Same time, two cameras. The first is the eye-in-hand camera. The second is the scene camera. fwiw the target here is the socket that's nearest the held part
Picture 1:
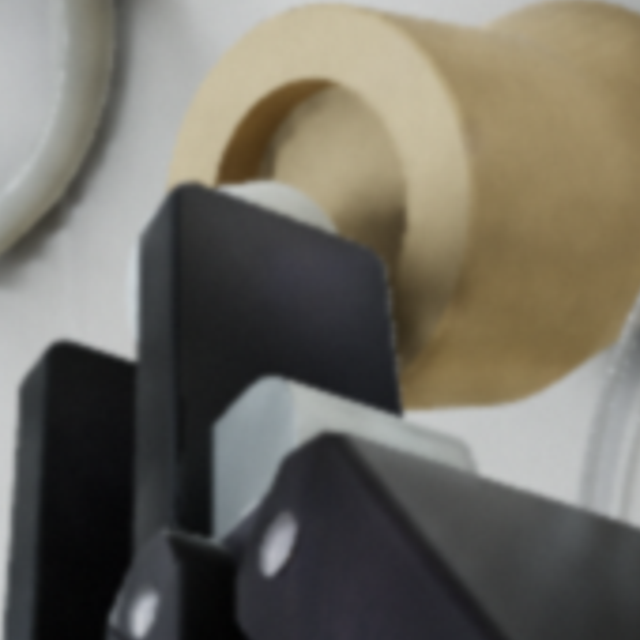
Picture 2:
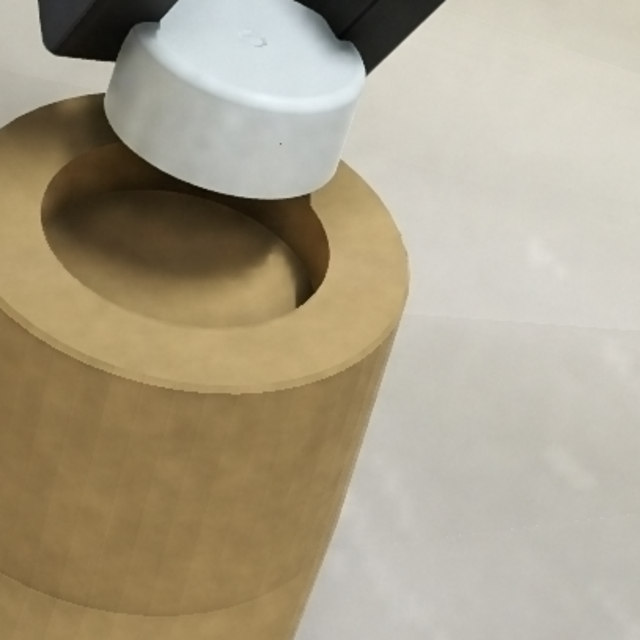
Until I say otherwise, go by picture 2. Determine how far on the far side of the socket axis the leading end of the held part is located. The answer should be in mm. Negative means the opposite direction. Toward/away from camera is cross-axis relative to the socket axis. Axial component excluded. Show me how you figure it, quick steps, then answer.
Picture 2: leading end at (221, 131), socket at (186, 230)
Picture 1: leading end at (273, 293), socket at (304, 209)
Let g be the gap along the axis, d the offset away from picture 2's camera, and s the offset to the right in picture 2
s ≈ 0.8 mm
In picture 2 it looks 9.5 mm out along the axis: 0.78 g + 0.62 d = 9.5
In picture 1 it looks 8.3 mm across the axis (down is positive): 0.96 d + 0.28 s = 8.3
Solving: g = 5.5 mm, d = 8.4 mm
Final answer: +8.4

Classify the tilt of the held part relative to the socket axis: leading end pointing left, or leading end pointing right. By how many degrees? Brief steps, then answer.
Leading end at (221, 131)
10 mm back along its center line: (252, 38)
If it were straight, that would be at (244, 43)
The difference has a component of 6.9 px right
At about 11.32 px/mm, that's 6.9 / 11.32 = 0.6 mm
Its rear end leans asin(0.6 / 10) = 3° that way, so its leading end points left
Final answer: Left, 3°

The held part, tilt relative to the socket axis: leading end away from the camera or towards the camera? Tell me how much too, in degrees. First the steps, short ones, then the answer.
If it were straight, the held part would be seen about 54° from end-on
It's seen about 61° from end-on
Its rear end leans 61 - 54 = 7° away from the camera, so its leading end points towards the camera
Final answer: Towards, 7°
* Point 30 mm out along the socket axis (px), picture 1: (75, 195)
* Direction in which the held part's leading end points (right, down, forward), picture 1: [0.75, -0.12, 0.65]
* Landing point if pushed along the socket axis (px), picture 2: (209, 177)
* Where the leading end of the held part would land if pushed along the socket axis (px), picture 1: (311, 293)
